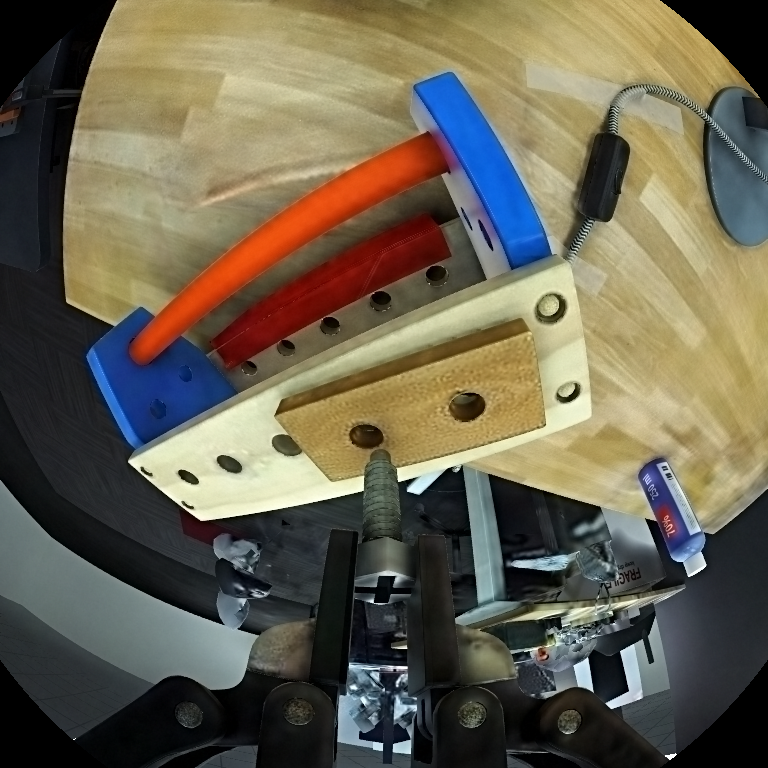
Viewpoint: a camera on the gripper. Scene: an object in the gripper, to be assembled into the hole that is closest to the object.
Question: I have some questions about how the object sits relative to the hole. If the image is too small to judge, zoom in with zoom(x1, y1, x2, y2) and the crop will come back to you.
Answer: zoom(270, 390, 450, 570)
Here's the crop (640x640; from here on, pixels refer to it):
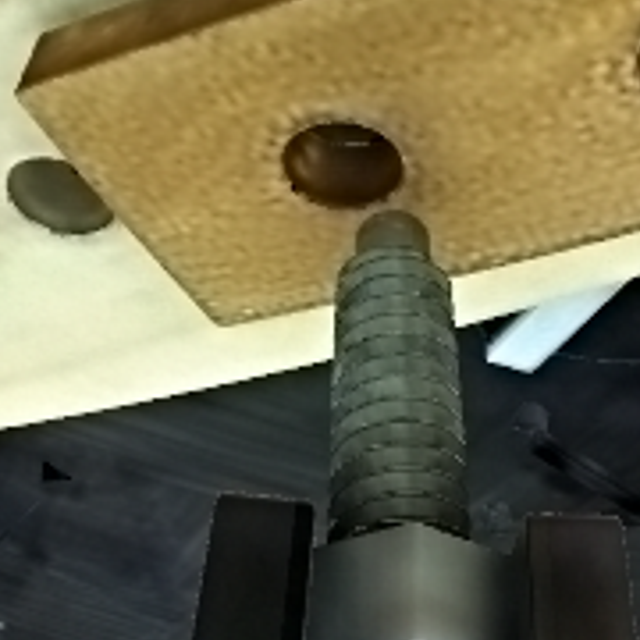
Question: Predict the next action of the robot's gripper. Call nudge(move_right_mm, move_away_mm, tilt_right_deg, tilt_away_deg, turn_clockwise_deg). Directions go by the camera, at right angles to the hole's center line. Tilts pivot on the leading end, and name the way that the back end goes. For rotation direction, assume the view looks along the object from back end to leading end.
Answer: nudge(-5.6, -4.3, -3, 10, 0)
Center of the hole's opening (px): x=342, y=168
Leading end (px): x=392, y=236
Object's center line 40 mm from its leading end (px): x=401, y=581
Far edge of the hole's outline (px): x=339, y=208
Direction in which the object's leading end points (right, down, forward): [-0.02, -0.47, 0.88]
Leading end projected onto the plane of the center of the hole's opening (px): x=394, y=201
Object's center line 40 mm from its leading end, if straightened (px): x=364, y=617
